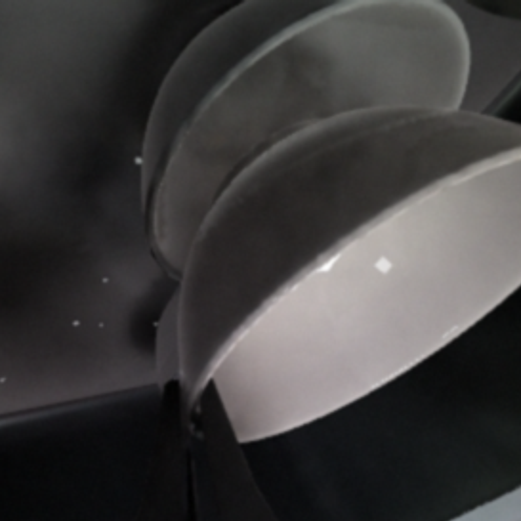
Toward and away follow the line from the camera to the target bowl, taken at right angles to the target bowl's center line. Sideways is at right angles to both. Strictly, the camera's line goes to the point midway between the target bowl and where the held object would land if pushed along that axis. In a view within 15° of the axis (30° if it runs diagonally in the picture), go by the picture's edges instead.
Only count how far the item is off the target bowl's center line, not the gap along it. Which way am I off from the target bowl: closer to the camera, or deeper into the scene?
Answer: Closer to the camera.
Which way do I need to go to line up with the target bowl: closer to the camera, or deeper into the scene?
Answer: Deeper into the scene.
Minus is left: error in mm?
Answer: -10 mm
